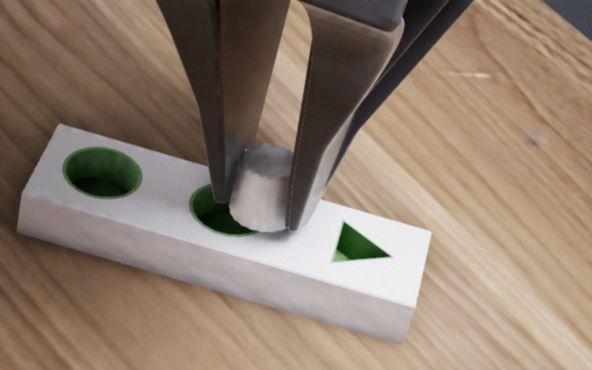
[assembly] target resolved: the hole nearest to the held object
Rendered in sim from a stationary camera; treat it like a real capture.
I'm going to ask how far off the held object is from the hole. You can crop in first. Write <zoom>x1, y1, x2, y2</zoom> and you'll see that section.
<zoom>150, 100, 360, 310</zoom>
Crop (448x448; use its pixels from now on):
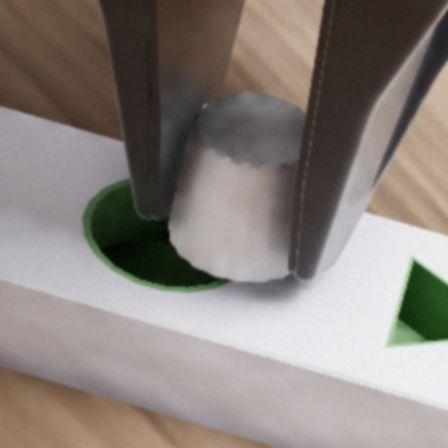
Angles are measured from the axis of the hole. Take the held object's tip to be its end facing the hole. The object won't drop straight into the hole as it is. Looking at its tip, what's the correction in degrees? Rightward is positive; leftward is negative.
-5°
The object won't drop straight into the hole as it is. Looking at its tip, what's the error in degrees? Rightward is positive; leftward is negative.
+5°
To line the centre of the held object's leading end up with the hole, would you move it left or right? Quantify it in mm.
left, 8.6 mm
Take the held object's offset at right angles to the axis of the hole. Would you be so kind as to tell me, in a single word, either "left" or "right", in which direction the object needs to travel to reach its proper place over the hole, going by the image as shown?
left
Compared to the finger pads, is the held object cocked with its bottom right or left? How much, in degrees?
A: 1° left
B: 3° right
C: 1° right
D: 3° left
B
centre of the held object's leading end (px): [241, 235]
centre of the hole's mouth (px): [168, 233]
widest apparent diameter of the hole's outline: 159 px
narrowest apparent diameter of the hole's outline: 102 px
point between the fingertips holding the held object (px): [240, 244]
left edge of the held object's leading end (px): [168, 222]
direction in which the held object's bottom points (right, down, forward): [-0.13, 0.79, 0.60]
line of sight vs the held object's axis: 52°
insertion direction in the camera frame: [-0.20, 0.75, 0.63]
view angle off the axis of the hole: 50°
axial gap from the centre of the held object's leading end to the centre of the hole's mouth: 1.9 mm
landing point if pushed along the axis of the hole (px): [238, 247]
